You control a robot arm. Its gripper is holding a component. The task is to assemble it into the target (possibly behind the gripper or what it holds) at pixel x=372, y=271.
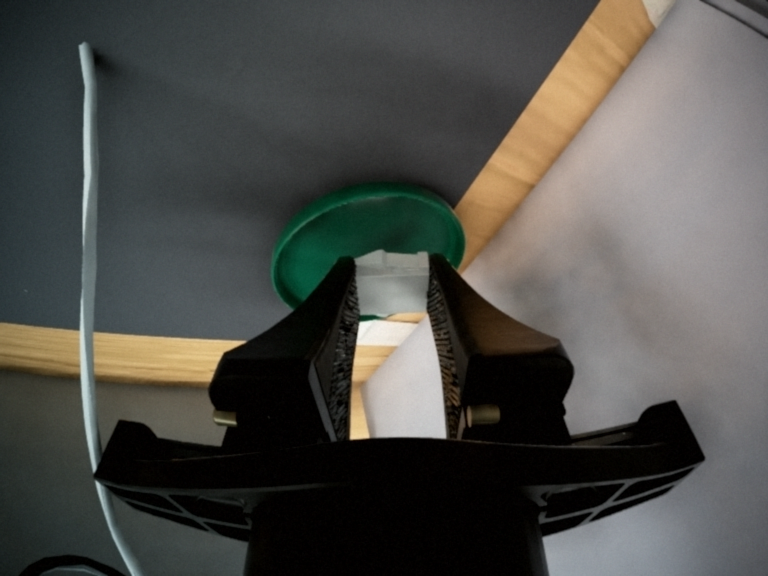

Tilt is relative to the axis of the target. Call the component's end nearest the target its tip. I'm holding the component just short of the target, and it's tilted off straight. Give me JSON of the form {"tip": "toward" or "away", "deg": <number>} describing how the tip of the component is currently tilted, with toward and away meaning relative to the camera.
{"tip": "away", "deg": 7.5}
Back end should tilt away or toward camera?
away
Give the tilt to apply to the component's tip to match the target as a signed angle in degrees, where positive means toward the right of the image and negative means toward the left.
-11.3°
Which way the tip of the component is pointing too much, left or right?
It points too much to the right.
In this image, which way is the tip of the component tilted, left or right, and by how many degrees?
Right, 11.3 degrees
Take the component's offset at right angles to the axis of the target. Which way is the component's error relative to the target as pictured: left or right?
Right
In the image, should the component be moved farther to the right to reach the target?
No
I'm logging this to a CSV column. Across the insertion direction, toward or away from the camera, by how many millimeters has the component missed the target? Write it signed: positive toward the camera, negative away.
15.8
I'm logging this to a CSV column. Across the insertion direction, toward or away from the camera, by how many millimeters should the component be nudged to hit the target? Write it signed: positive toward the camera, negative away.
-15.8
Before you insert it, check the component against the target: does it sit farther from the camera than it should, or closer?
Closer
